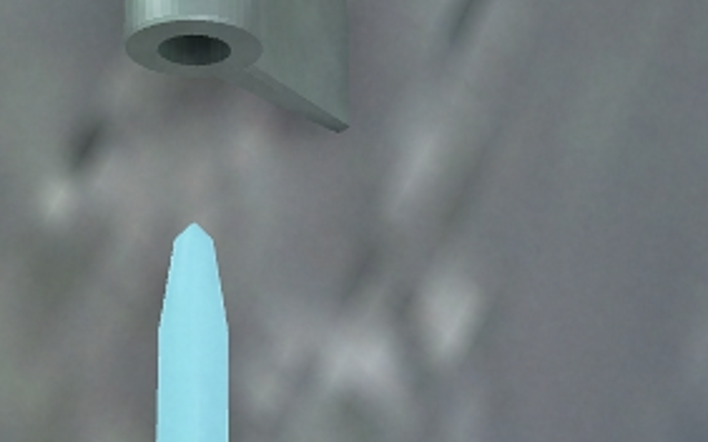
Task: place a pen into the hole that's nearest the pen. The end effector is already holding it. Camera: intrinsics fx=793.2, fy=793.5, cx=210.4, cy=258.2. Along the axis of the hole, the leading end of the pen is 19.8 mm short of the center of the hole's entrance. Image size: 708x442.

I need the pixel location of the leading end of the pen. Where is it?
(193, 221)

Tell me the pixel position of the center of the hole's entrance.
(194, 50)

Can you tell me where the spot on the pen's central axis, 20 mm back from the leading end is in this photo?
(192, 391)

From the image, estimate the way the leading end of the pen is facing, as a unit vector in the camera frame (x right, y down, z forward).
[0.01, -1.00, 0.07]

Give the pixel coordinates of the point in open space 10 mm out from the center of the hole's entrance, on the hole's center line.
(193, 132)

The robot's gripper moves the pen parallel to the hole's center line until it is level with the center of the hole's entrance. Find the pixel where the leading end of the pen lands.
(196, 63)

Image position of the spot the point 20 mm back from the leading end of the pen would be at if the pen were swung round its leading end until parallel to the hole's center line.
(191, 392)

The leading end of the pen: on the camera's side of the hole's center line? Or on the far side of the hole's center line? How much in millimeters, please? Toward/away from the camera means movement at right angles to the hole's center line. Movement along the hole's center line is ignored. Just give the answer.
Far side, 3.6 mm

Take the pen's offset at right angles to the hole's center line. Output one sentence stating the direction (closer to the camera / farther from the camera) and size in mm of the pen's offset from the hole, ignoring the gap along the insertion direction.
The pen is 3.6 mm farther from the camera.

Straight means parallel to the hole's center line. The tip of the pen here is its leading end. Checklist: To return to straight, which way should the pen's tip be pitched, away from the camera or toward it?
The tip should be pitched 5° away from the camera.

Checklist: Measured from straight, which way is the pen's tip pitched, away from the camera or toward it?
The tip is pitched 5° toward the camera.

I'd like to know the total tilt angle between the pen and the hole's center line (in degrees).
5°
